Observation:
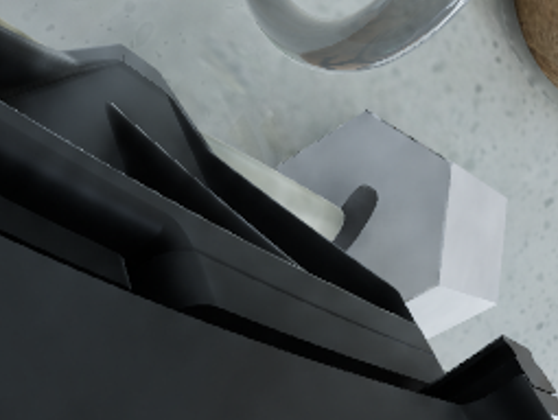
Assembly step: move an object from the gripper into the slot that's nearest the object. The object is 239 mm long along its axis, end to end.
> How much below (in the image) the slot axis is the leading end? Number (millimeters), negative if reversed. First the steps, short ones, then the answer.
Leading end at (325, 239), slot at (350, 220)
Gap along the axis ≈ 9.7 mm
Pushed straight in, it lands at (344, 246)
Its miss has a component of 26.1 px down in the image
Scale that way ≈ 3.74 px/mm
Offset = 26.1 / 3.74 = 7.0 mm
So: 7.0
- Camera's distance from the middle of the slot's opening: 21.1 cm
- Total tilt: 4°
